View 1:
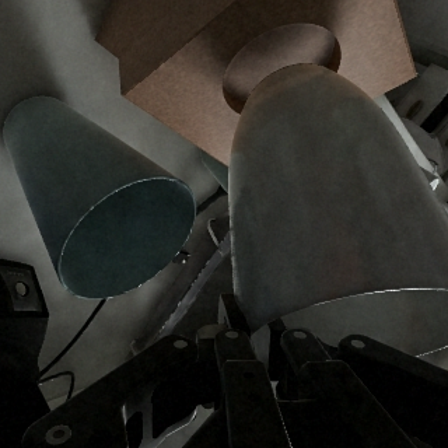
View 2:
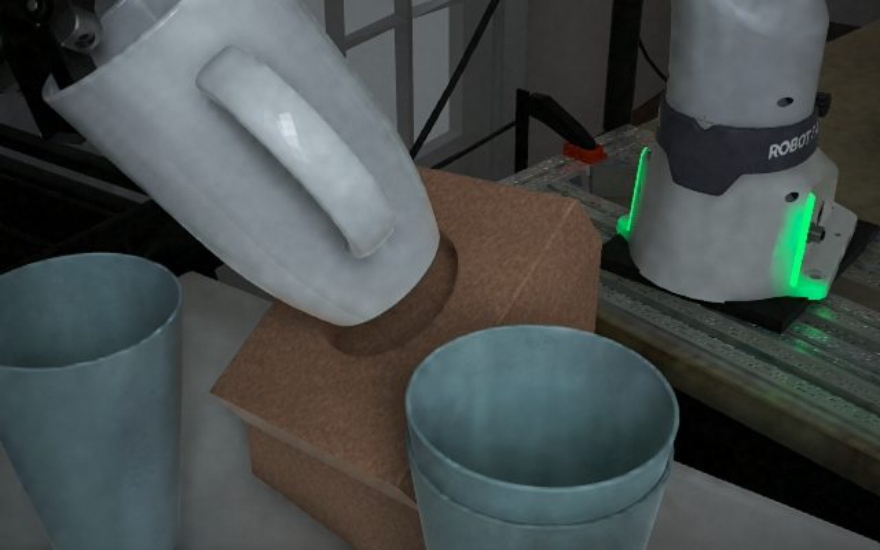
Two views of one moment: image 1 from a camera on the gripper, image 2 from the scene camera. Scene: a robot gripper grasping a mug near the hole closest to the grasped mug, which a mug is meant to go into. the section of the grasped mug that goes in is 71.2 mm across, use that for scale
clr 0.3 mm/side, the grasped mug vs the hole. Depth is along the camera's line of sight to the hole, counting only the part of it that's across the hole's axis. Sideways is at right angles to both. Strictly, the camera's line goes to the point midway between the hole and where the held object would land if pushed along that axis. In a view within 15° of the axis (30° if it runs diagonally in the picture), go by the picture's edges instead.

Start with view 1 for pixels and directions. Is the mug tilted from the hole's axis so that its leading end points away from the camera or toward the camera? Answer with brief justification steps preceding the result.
If it were straight, the mug would be seen about 53° from end-on
It's seen about 40° from end-on
Its tail end leans 53 - 40 = 13° toward the camera, so its leading end points away from the camera
=> Away

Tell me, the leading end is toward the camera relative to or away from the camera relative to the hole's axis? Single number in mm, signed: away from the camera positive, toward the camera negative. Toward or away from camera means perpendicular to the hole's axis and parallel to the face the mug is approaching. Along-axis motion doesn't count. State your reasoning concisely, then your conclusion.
View 1: leading end at (291, 110), hole at (280, 78)
View 2: leading end at (382, 272), hole at (386, 287)
Let g be the gap along the axis, d the offset away from view 1's camera, and s the offset to the right in view 1
s ≈ 1.7 mm
In view 1 it looks 20.3 mm out along the axis: 0.74 g + 0.67 d = 20.3
In view 2 it looks 6.0 mm out along the axis: 0.75 g - 0.66 d + 0.07 s = 6.0
Solving: g = 17.5 mm, d = 11.0 mm
=> 11.0

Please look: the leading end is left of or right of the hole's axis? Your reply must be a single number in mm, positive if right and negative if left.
1.7

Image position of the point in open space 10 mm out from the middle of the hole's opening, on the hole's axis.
(283, 90)

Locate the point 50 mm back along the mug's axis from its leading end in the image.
(308, 168)

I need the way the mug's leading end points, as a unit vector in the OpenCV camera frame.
[-0.04, -0.84, 0.53]

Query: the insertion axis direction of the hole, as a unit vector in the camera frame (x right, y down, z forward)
[-0.13, -0.93, 0.34]

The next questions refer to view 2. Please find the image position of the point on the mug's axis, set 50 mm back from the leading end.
(309, 192)

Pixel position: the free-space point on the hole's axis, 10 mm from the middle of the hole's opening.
(375, 274)

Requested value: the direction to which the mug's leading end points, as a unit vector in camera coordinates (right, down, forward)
[0.57, 0.66, 0.50]

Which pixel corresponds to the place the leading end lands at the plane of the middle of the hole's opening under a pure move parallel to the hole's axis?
(402, 295)

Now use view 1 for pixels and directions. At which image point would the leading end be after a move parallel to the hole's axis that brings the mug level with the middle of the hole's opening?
(286, 88)
